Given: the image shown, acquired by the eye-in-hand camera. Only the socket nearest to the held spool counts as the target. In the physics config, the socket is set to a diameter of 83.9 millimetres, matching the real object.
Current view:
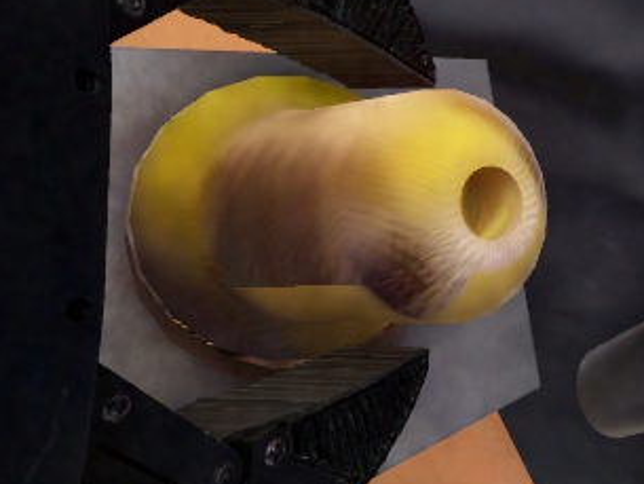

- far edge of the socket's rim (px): [431, 224]
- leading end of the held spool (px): [306, 217]
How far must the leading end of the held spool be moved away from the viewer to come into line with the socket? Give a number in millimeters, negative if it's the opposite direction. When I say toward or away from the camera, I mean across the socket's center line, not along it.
6.8
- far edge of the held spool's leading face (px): [431, 210]
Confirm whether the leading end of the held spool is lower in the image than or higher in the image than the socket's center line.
higher
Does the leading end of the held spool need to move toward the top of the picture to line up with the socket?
no
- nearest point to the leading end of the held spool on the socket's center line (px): [330, 233]
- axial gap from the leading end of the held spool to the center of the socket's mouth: 11.3 mm
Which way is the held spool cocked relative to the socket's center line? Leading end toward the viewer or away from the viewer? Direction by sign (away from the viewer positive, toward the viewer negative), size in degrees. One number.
1
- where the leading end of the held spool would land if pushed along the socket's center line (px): [290, 219]
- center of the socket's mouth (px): [313, 233]
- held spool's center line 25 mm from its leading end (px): [345, 214]
